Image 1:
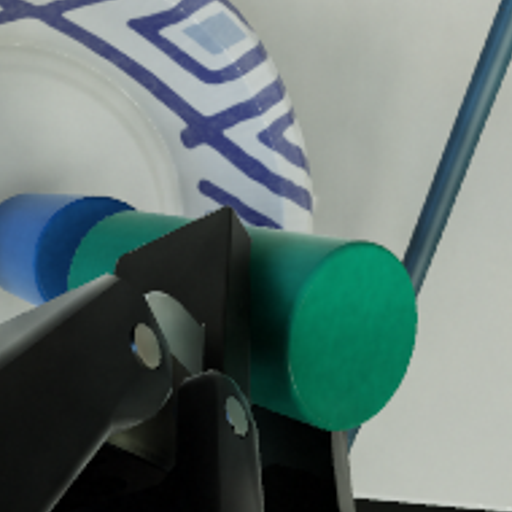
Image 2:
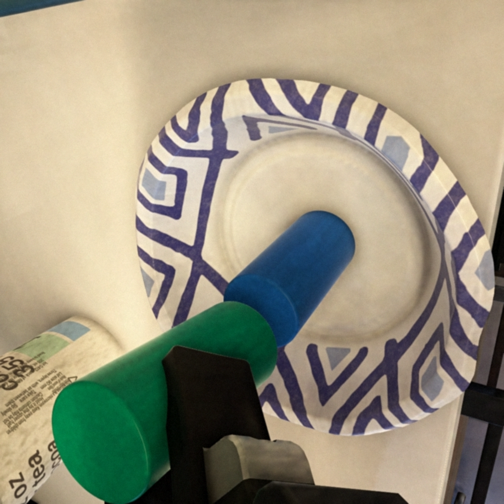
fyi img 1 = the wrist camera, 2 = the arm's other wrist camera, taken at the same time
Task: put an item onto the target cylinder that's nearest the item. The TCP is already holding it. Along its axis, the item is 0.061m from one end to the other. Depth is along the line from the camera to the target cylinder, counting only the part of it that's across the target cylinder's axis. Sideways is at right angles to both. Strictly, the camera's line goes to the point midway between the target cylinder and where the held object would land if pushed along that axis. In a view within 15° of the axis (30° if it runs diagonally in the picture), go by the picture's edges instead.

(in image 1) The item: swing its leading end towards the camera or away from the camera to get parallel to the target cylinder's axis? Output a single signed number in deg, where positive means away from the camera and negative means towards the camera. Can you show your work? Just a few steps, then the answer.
If it were straight, the item would be seen about 21° from end-on
It's seen about 35° from end-on
Its back end leans 35 - 21 = 14° away from the camera, so its leading end points towards the camera
=> 14
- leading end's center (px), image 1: [127, 281]
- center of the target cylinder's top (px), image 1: [101, 264]
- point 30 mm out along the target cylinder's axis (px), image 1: [153, 277]
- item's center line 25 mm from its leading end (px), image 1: [205, 300]
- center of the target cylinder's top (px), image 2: [258, 313]
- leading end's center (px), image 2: [238, 343]
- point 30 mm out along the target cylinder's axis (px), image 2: [211, 364]
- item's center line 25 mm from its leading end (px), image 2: [192, 376]
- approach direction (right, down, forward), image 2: [0.48, -0.42, 0.77]
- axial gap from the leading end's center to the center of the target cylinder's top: 17.7 mm
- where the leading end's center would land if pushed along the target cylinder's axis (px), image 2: [263, 314]
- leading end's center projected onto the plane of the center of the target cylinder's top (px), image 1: [99, 273]

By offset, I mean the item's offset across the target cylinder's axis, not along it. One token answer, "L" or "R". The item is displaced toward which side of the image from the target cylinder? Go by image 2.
R

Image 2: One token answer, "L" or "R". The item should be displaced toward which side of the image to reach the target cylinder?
L
